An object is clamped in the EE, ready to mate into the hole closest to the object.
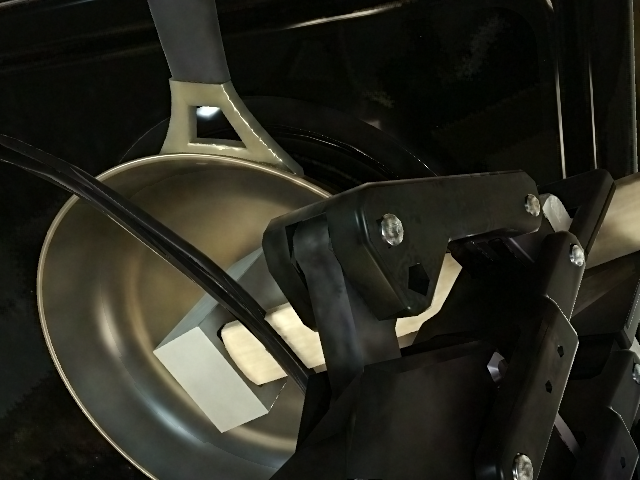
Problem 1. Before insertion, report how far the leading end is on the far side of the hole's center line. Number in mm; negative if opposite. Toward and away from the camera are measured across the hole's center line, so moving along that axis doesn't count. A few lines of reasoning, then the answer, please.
Leading end at (235, 356), hole at (242, 355)
Gap along the axis ≈ 0.6 mm
Pushed straight in, it lands at (234, 357)
Its miss has a component of 7.8 px towards the camera
Scale that way ≈ 1.73 px/mm
Offset = 7.8 / 1.73 = 4.5 mm
So: -4.5
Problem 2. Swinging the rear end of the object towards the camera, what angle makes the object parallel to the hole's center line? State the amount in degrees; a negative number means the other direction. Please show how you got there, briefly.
Leading end at (235, 356)
50 mm back along its center line: (339, 319)
If it were straight, that would be at (330, 308)
The difference has a component of 4.0 px away from the camera
At about 1.55 px/mm, that's 4.0 / 1.55 = 2.6 mm
Its rear end leans asin(2.6 / 50) = 3° that way, so its leading end points towards the camera
So: 3
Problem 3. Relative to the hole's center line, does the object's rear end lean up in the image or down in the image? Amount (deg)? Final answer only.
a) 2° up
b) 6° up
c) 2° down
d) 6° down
d
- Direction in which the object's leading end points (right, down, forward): [-0.80, 0.35, 0.48]
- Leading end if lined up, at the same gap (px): (243, 355)
